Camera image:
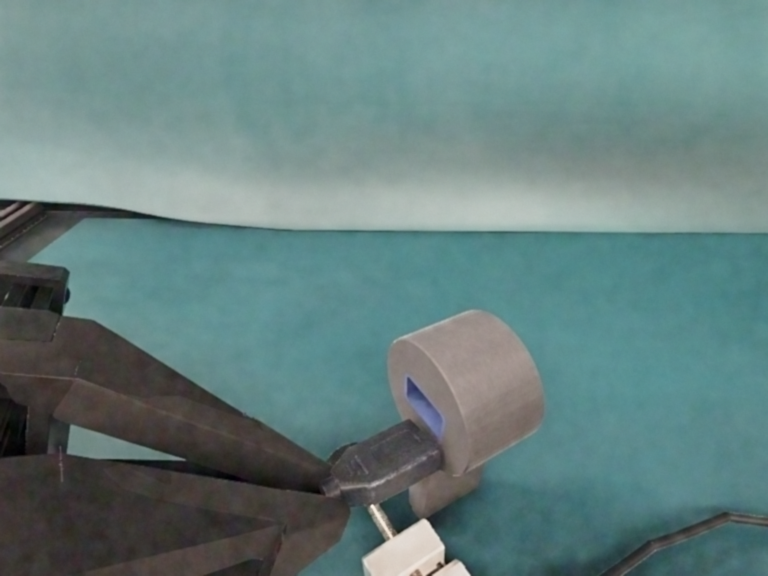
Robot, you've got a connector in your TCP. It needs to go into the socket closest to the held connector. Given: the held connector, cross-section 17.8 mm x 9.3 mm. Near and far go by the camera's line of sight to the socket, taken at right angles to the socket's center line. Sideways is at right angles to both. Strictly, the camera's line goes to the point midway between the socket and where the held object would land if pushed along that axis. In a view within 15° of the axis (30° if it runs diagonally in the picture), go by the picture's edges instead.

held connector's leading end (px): (425,442)

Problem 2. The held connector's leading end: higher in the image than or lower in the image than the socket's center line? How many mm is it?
9.9 mm lower
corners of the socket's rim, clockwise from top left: (407,374), (443,417), (440,439), (406,397)
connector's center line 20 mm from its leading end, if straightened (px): (369,472)
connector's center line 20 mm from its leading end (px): (369,472)

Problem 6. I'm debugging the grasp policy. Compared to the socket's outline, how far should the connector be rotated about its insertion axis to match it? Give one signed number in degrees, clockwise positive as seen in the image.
13.0°

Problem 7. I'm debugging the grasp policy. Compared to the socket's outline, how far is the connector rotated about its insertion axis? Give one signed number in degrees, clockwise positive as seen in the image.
-13.0°

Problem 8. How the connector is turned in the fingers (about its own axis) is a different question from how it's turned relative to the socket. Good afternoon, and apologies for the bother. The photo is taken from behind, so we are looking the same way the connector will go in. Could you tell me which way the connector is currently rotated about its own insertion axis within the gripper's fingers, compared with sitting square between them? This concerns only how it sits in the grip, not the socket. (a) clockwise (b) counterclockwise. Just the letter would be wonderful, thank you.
b
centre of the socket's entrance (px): (423,406)
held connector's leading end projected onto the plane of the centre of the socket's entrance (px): (431,439)

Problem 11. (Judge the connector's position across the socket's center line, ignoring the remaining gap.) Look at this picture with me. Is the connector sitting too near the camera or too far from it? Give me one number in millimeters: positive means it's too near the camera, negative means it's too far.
-5.9 mm

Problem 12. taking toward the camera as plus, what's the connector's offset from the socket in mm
-5.9 mm
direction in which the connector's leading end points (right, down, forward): [0.87, -0.30, 0.40]

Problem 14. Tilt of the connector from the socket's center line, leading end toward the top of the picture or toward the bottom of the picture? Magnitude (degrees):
0.0°

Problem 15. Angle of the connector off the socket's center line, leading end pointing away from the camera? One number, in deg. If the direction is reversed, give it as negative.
-1.0
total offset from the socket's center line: 11.5 mm
